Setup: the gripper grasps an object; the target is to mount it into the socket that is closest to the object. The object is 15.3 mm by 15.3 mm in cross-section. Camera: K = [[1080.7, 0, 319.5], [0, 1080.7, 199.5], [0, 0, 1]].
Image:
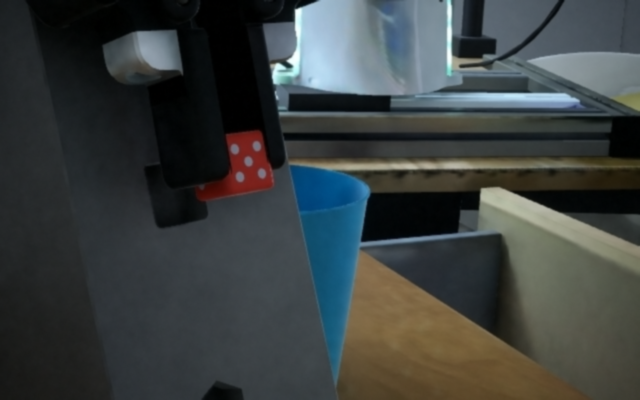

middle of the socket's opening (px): [176, 191]
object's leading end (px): [213, 169]
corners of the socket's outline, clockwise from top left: [143, 164], [196, 155], [209, 218], [156, 229]
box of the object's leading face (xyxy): [184, 138, 242, 202]
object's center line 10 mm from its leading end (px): [236, 164]
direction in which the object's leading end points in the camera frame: [-0.64, 0.12, 0.76]
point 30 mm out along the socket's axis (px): [243, 175]
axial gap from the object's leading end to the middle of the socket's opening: 18.8 mm
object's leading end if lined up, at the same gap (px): [217, 181]
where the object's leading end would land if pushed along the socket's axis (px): [173, 180]
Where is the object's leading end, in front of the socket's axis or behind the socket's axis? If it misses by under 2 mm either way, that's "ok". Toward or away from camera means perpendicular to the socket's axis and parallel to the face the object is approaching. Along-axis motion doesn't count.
ok
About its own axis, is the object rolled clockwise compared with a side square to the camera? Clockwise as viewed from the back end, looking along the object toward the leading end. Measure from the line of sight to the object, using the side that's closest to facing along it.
yes
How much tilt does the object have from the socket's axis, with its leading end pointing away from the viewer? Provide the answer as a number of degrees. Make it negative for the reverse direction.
1.7
